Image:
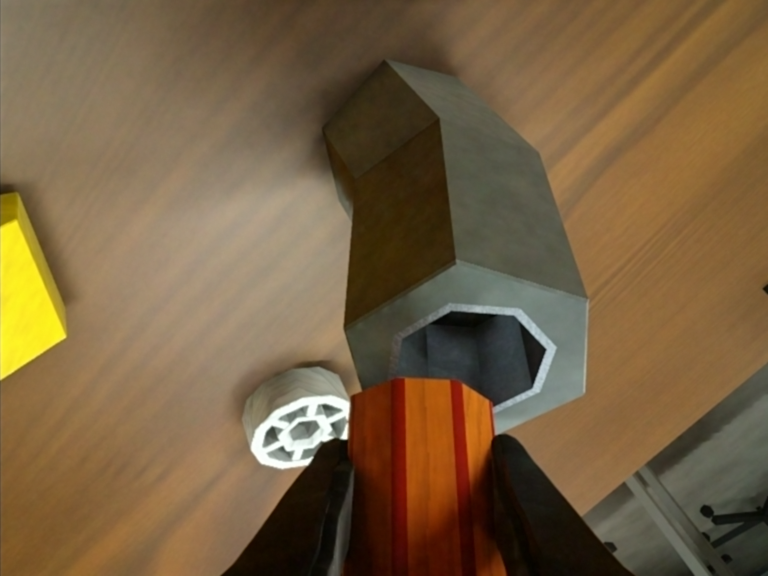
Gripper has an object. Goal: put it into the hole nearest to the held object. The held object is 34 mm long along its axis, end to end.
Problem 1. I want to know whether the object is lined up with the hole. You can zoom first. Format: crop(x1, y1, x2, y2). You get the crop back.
crop(150, 126, 600, 576)
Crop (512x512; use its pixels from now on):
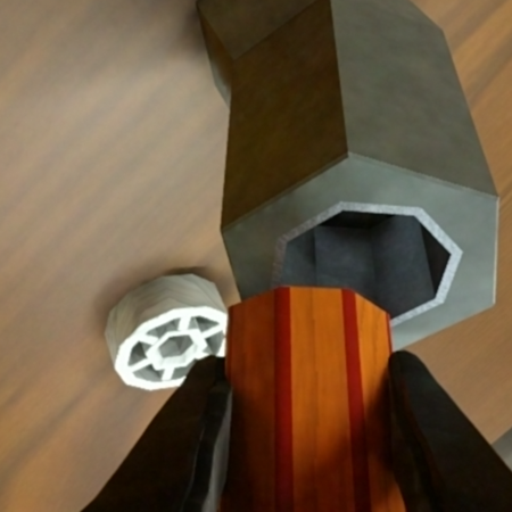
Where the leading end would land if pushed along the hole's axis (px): [303, 282]
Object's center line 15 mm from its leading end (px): [307, 436]
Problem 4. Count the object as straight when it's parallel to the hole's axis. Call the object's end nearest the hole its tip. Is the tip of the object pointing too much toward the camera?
Yes
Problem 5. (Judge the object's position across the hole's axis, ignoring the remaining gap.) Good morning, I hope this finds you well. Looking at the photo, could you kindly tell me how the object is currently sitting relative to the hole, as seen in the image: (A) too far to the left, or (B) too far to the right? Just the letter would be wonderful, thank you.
A
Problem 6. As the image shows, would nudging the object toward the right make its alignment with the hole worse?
No
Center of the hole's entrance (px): [363, 271]
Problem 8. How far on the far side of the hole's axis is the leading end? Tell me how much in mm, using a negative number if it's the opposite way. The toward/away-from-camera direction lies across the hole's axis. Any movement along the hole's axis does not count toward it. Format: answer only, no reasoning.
1.5
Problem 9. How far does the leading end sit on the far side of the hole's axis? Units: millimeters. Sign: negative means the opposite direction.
1.5
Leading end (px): [304, 323]
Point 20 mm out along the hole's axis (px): [378, 396]
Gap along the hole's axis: 7.4 mm
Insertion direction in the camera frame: [0.01, -0.65, 0.76]
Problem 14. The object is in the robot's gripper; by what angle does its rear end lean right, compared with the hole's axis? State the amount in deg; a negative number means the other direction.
-1
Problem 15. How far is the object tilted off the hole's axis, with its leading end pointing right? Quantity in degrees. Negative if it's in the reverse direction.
1
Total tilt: 13°
